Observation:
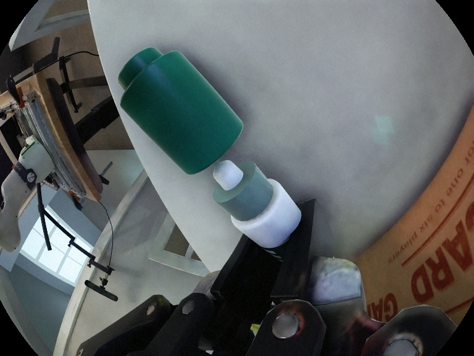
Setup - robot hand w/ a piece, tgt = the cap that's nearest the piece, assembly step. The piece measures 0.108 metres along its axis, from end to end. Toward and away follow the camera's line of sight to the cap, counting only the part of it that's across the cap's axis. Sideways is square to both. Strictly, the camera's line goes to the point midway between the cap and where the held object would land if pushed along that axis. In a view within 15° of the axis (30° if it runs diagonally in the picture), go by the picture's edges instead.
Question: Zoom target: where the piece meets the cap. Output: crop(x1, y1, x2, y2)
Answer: crop(160, 70, 340, 250)
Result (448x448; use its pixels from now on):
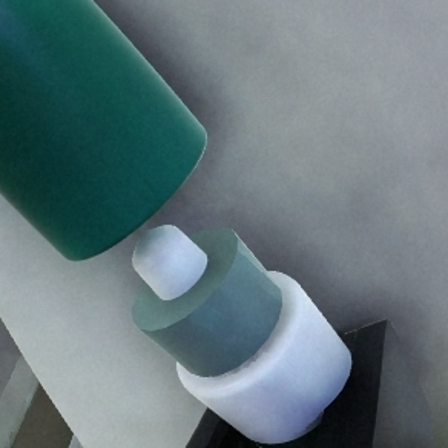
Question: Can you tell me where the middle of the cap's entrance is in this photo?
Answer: [133, 192]
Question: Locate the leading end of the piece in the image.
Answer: [140, 232]
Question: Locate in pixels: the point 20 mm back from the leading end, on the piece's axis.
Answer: [251, 345]
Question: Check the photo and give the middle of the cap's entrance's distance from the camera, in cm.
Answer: 4.5 cm
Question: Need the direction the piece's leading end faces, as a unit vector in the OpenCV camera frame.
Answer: [-0.62, -0.65, -0.45]
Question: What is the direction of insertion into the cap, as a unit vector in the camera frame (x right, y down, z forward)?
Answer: [-0.61, -0.64, -0.47]
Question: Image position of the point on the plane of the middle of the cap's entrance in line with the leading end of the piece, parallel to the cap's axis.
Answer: [118, 209]
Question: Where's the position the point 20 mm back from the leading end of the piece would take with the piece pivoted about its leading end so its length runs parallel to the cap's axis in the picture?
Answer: [249, 344]
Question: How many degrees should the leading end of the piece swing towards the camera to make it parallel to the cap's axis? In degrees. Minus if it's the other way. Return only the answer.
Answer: 1
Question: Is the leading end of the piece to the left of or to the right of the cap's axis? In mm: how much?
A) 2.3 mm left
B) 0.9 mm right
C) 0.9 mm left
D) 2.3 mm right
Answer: A
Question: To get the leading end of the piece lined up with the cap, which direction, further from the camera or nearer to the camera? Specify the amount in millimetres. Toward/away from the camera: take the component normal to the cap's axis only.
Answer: 0.6 mm further
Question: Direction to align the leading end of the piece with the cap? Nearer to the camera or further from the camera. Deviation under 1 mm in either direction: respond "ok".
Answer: ok
